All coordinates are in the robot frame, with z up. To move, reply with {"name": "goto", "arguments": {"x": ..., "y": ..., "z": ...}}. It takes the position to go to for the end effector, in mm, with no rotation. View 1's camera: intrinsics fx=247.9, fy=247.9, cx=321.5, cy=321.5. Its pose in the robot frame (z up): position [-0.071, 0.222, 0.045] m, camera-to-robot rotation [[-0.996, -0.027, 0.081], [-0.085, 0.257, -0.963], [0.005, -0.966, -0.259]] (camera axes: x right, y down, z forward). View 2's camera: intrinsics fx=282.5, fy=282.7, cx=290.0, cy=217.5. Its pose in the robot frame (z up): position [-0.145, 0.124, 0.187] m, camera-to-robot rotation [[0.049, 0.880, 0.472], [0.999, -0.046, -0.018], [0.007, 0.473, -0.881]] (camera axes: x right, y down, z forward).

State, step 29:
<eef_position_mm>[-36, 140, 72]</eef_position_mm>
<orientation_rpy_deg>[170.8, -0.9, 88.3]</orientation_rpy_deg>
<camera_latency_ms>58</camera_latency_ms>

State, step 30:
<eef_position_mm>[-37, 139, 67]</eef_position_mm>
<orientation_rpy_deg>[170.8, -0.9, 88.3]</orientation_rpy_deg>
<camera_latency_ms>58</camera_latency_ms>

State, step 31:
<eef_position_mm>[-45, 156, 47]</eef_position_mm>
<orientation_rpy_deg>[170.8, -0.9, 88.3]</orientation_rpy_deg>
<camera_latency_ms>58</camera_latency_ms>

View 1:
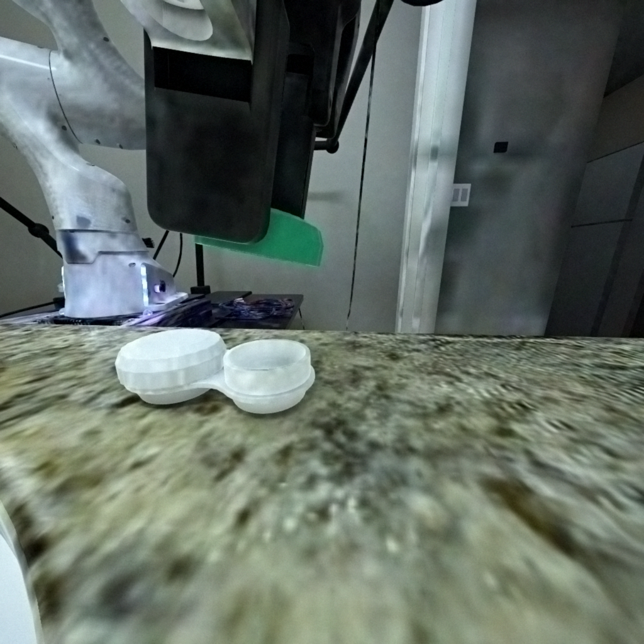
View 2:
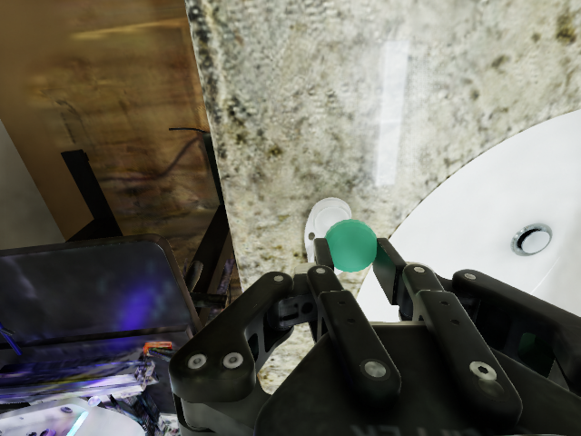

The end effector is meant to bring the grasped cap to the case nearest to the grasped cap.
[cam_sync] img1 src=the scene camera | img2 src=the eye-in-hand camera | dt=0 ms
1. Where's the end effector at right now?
[-45, 156, 47]

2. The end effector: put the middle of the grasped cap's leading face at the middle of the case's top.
{"name": "goto", "arguments": {"x": -44, "y": 150, "z": 17}}
